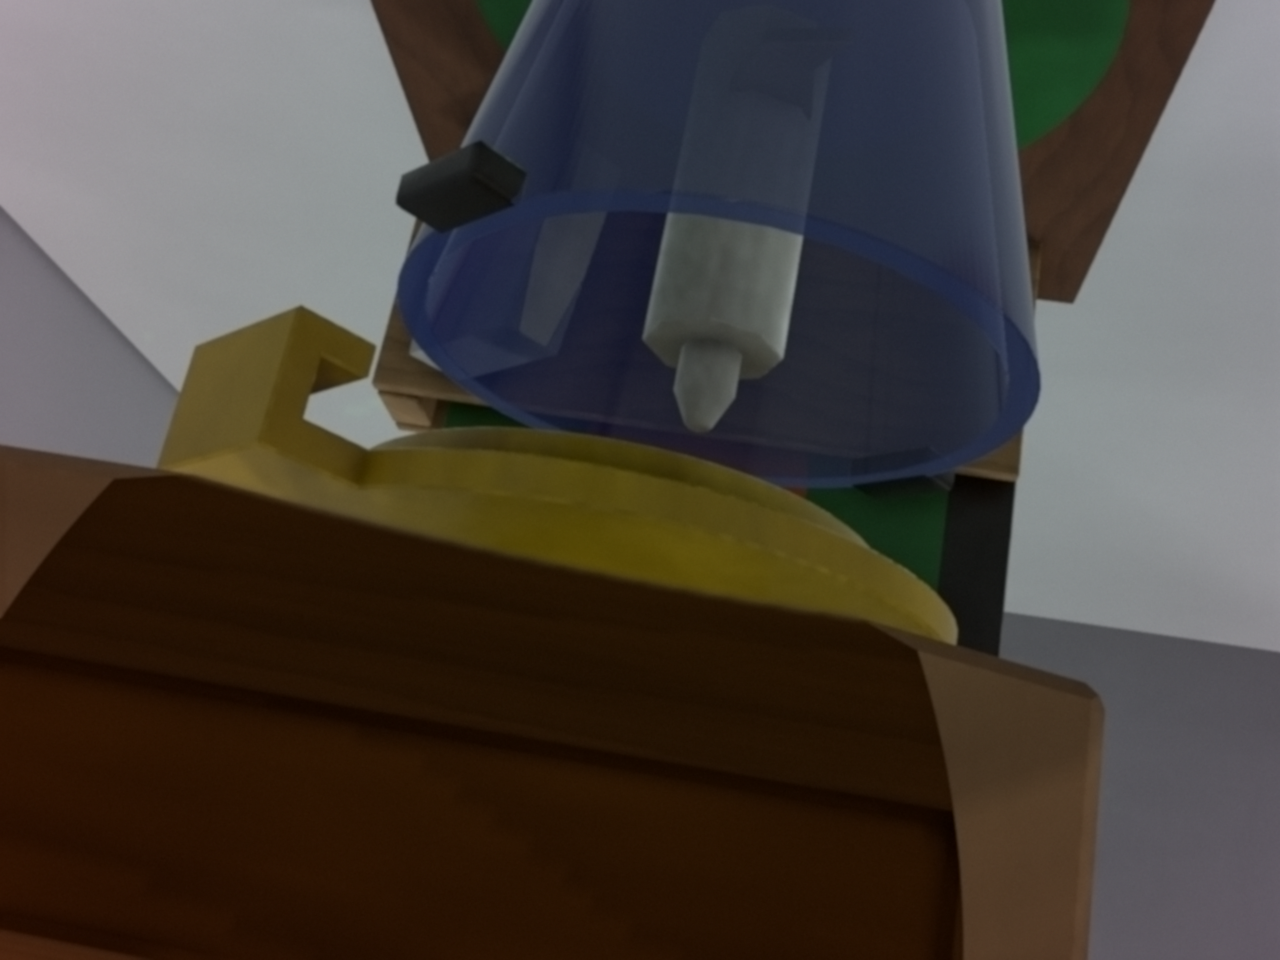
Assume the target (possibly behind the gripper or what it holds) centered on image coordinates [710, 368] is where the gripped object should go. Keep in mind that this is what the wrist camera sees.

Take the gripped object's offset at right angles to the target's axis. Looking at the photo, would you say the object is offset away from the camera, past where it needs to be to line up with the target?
No

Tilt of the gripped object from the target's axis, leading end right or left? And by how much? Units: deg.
0.0°

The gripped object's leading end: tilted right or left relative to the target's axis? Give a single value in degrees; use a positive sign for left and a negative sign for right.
0.0

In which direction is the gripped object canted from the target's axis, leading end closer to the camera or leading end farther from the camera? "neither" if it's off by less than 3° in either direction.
neither

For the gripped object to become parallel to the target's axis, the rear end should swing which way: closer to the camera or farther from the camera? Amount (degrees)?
0.5° farther
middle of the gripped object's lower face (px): (618, 507)
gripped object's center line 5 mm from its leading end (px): (609, 553)
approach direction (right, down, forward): [0.18, -0.92, 0.34]
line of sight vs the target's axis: 65.4°
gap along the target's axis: 17 mm
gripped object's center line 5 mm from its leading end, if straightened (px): (608, 553)
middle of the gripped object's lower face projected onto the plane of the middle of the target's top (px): (648, 352)
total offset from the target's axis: 7 mm
